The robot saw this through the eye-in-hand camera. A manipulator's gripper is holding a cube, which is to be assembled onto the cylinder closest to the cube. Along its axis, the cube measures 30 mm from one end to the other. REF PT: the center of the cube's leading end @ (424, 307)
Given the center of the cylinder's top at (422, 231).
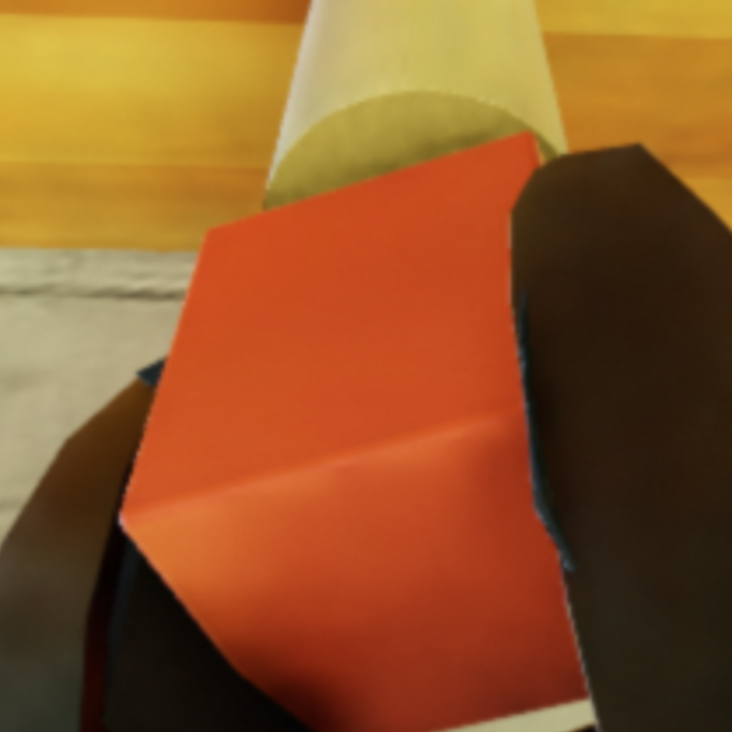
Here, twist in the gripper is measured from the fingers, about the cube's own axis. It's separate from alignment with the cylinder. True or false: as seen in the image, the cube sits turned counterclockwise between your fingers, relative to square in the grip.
False
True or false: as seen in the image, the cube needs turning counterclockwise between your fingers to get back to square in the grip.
True
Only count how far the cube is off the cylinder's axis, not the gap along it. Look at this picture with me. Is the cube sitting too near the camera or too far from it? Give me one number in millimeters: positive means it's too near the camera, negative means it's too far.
-5.1 mm
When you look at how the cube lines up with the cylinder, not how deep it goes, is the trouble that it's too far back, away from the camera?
Yes
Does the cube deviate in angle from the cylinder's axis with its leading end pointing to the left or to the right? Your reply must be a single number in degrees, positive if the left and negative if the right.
0
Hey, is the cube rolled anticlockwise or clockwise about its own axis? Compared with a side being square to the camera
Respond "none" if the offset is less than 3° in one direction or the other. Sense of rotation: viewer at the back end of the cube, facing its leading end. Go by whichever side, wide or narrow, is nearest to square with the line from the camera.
Anticlockwise
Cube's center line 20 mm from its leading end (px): (424, 480)
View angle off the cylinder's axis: 35°
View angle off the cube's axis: 39°
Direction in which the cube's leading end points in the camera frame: [-0.03, -0.53, 0.85]
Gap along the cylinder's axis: 4.7 mm
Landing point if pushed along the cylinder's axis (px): (424, 275)
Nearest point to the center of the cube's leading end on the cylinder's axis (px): (422, 262)
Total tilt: 1°
